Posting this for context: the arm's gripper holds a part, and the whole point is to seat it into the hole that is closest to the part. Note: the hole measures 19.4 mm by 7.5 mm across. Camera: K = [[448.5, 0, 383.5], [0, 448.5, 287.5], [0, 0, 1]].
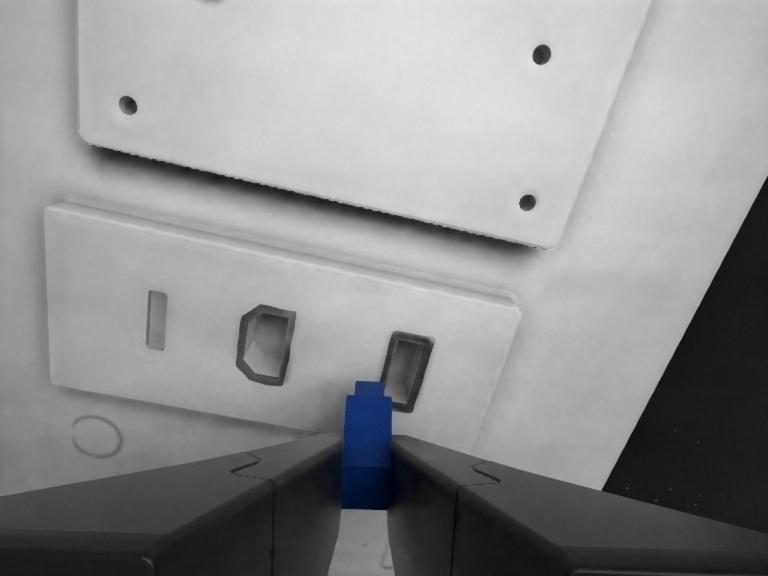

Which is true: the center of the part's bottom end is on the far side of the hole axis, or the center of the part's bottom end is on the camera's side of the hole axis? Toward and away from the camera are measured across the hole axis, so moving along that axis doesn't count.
Far side
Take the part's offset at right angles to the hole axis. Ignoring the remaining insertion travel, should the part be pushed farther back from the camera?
No.
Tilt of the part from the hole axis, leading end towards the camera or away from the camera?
Away
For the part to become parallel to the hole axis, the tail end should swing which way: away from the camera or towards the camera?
Away
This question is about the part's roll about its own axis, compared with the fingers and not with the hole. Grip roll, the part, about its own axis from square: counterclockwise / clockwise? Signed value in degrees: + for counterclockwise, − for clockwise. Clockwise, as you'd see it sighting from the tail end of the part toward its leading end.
0
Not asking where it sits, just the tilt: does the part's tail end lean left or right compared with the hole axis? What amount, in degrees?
0 deg
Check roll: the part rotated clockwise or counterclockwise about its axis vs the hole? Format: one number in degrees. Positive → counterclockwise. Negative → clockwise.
+10
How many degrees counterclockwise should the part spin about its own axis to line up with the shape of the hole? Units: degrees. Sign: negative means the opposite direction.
-10
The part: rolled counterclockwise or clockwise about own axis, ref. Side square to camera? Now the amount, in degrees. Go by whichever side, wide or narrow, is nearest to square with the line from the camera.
0 deg
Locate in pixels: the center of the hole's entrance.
[403, 373]
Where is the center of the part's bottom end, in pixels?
[368, 415]
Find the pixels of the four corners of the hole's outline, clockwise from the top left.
[398, 339], [426, 345], [407, 406], [381, 401]
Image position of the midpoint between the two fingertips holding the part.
[371, 450]
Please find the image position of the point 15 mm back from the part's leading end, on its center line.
[366, 452]
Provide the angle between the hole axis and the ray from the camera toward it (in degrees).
32
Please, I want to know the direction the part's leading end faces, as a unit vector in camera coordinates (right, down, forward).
[-0.01, -0.26, 0.97]
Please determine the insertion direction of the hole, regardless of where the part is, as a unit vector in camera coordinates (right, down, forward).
[-0.01, -0.36, 0.93]
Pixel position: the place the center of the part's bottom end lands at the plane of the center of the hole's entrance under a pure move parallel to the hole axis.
[369, 390]
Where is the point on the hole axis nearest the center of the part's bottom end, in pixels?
[405, 397]
